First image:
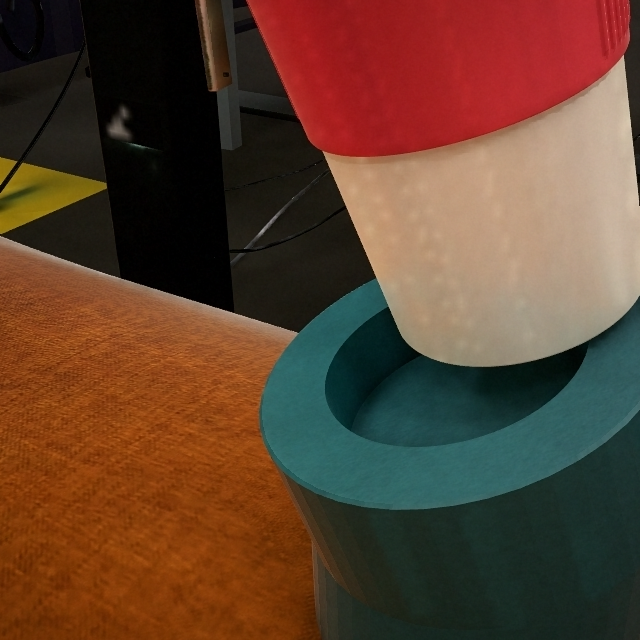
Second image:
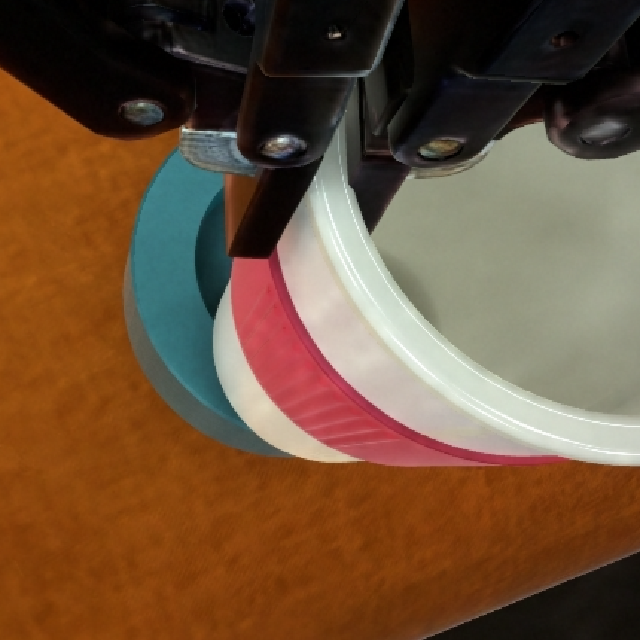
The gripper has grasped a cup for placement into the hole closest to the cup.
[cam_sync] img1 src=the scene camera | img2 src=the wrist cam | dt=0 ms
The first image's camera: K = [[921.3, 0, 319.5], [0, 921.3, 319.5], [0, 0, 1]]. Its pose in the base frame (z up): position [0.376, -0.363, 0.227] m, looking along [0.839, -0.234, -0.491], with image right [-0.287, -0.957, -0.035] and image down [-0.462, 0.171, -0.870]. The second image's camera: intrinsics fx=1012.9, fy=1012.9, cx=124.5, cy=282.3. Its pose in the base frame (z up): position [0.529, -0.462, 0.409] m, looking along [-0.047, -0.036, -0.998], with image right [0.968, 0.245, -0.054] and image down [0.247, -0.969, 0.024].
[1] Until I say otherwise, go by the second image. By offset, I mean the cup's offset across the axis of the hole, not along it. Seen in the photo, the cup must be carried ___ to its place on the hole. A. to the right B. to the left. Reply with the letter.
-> B
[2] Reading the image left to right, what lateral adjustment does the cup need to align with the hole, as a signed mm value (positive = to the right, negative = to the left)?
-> -2.6 mm
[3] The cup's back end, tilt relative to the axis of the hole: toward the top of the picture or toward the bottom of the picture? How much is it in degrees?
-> 1° down
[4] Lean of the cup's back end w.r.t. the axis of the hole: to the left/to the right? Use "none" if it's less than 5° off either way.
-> none
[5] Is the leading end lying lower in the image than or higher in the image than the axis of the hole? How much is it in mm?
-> 26.5 mm lower
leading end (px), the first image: (516, 291)
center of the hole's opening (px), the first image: (451, 353)
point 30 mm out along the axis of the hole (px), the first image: (420, 259)
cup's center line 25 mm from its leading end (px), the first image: (496, 213)
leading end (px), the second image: (326, 345)
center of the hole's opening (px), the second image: (311, 262)
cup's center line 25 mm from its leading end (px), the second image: (350, 329)
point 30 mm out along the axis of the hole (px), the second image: (337, 232)
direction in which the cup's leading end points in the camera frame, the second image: [-0.06, 0.24, 0.97]
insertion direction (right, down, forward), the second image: [-0.06, 0.25, 0.97]
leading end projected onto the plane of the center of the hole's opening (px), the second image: (324, 347)
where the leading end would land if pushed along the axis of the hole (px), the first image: (519, 299)
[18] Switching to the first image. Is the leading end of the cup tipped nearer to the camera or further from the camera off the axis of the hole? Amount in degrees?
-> 1° nearer
